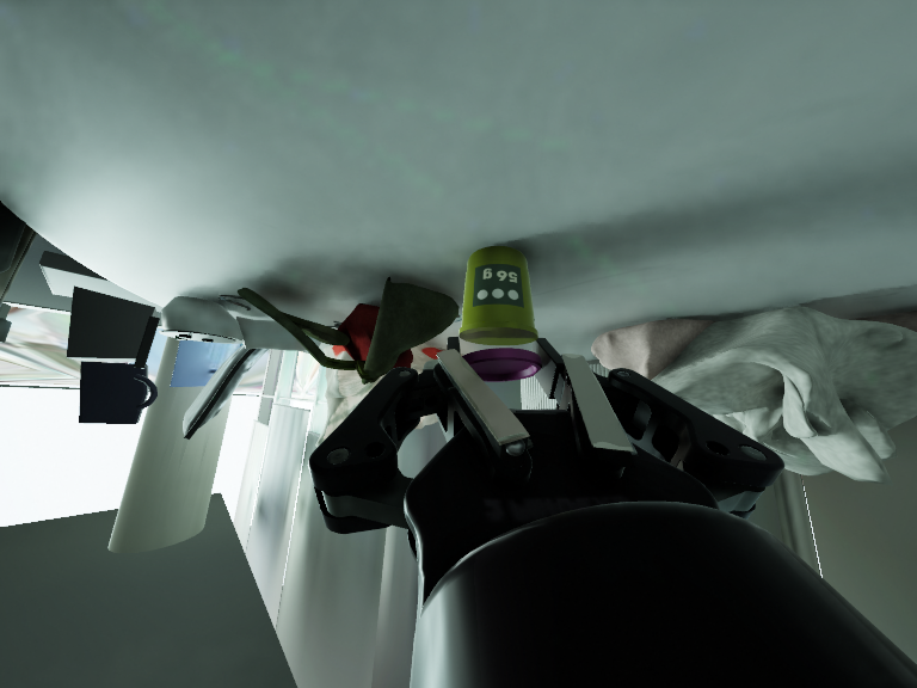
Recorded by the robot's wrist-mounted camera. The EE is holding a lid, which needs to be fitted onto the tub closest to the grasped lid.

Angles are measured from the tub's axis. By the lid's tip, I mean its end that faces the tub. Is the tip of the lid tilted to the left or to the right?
The tip is tilted to the left.

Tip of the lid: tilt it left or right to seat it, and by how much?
Right by 4.8°

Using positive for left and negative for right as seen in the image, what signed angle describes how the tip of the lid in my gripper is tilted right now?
4.8°

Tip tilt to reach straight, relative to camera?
9.0° toward the camera.

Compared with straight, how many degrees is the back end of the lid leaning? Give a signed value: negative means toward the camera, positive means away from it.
-9.0°

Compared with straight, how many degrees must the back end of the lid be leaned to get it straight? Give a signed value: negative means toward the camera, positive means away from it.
+9.0°
